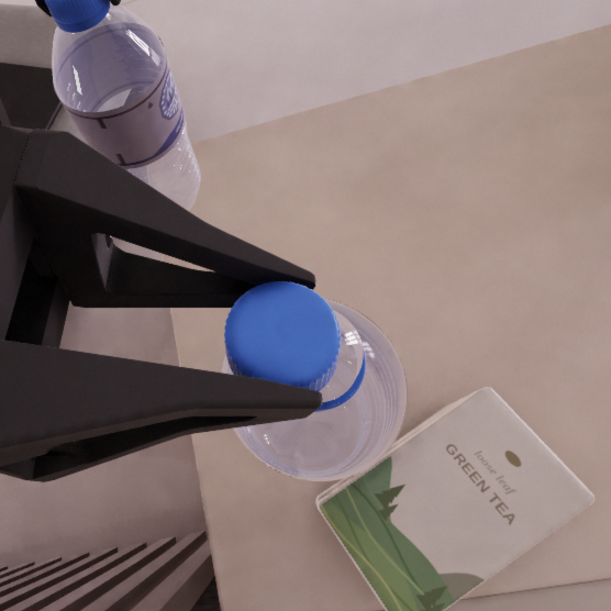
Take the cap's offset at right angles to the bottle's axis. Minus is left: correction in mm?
9 mm
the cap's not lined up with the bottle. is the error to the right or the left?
to the left
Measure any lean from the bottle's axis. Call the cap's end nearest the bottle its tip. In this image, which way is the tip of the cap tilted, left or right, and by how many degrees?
Left, 3 degrees
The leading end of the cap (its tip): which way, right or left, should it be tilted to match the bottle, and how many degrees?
Right, 3°
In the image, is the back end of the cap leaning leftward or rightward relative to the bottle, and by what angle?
Rightward, 3°
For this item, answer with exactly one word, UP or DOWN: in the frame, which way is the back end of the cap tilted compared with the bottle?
UP
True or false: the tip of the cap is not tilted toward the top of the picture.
True
